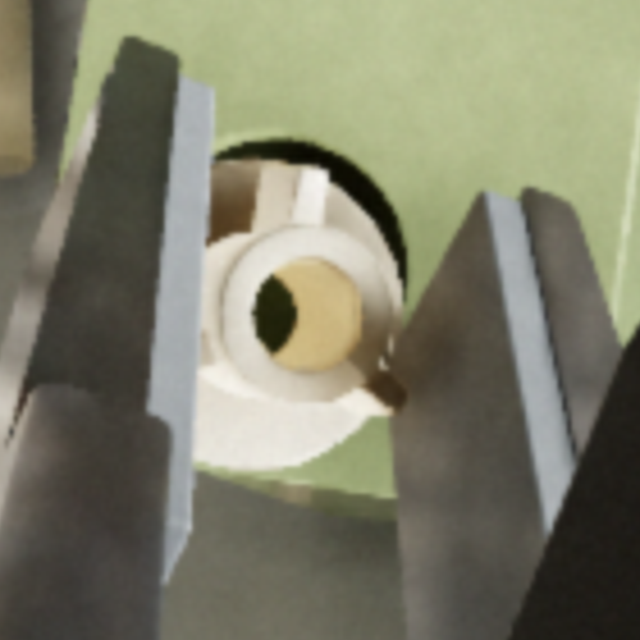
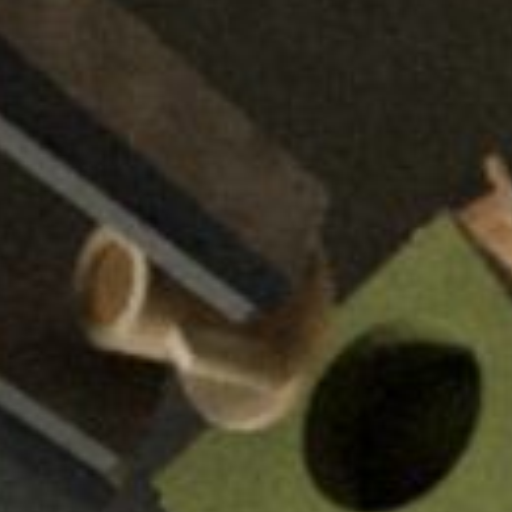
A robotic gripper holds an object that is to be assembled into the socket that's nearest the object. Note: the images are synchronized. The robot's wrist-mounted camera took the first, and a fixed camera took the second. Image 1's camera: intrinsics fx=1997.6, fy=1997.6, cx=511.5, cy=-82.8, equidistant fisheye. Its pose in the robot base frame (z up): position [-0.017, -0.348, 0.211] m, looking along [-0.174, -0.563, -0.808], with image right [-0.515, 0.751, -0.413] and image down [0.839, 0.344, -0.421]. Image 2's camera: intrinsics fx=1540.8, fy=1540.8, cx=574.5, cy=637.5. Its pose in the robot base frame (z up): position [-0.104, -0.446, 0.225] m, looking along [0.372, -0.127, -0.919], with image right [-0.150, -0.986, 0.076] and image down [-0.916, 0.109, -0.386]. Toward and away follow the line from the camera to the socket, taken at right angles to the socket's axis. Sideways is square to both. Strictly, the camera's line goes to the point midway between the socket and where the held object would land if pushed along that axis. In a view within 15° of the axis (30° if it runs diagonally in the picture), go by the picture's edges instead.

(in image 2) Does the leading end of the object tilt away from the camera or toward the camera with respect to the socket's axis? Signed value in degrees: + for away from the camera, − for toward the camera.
-2

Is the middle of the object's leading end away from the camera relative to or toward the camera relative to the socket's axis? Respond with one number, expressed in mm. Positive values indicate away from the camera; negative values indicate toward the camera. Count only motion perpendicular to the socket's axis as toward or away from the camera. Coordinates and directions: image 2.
+3.6

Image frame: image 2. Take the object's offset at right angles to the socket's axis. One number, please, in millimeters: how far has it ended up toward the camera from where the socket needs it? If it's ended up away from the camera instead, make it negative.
-3.6 mm

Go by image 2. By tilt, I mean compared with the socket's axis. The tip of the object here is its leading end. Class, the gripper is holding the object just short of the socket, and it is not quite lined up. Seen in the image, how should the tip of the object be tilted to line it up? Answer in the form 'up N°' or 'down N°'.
down 18°

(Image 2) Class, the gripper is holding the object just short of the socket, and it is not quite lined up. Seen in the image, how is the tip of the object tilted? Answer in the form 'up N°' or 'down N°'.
up 18°
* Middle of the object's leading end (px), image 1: (248, 314)
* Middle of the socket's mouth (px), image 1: (265, 270)
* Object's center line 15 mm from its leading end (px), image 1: (294, 314)
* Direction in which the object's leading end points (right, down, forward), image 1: [-0.34, 0.19, 0.92]
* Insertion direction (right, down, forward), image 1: [-0.04, 0.18, 0.98]
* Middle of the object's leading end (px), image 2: (258, 318)
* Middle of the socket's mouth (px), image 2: (389, 413)
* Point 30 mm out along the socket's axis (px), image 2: (225, 294)
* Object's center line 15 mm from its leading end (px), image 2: (139, 290)
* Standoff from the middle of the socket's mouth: 21.4 mm
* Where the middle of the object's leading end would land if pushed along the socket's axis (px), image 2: (371, 399)
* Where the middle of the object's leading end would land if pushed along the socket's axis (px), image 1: (271, 310)

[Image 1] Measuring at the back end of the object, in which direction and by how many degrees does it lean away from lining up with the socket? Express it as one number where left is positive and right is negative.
-18°

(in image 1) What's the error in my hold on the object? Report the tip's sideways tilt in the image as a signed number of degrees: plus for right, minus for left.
-18°
